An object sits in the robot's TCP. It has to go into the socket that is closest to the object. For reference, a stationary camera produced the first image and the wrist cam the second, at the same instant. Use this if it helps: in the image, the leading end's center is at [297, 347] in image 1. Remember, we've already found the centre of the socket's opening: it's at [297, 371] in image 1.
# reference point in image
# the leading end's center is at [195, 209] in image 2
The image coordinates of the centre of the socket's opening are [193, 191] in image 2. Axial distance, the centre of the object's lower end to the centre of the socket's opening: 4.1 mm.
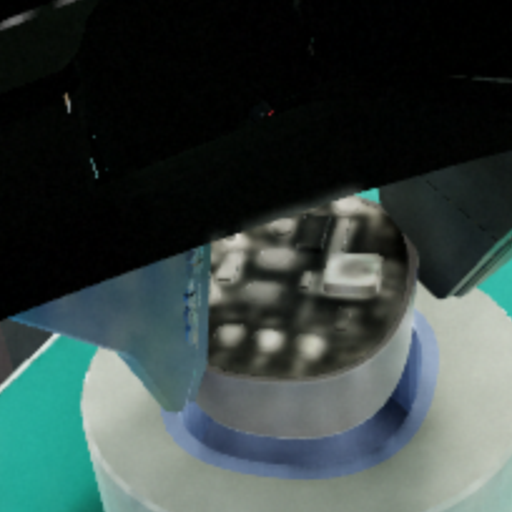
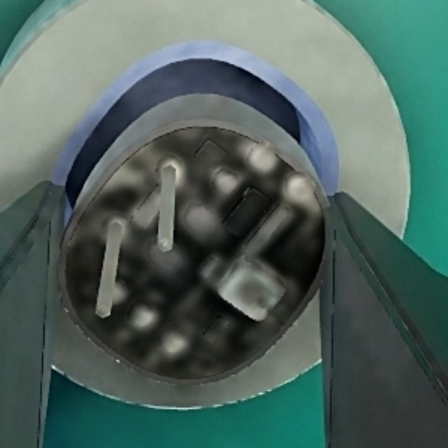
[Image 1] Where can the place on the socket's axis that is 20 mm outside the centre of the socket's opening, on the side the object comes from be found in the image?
[287, 223]
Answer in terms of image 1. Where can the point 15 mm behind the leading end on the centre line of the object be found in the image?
[284, 247]
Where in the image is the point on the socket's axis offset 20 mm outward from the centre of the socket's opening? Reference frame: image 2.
[211, 257]
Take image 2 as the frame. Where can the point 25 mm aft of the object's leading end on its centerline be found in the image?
[195, 335]
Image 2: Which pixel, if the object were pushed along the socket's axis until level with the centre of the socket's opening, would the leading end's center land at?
[192, 197]
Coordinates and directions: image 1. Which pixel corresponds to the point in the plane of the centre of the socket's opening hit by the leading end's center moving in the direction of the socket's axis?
[299, 375]
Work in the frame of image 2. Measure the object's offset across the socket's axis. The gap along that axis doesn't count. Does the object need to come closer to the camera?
Yes.
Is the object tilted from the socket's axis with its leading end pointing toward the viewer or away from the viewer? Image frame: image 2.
Toward
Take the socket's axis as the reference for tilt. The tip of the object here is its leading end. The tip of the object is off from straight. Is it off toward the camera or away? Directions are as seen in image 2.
toward
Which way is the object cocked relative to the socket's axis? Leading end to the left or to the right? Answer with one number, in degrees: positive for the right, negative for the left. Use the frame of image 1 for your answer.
2
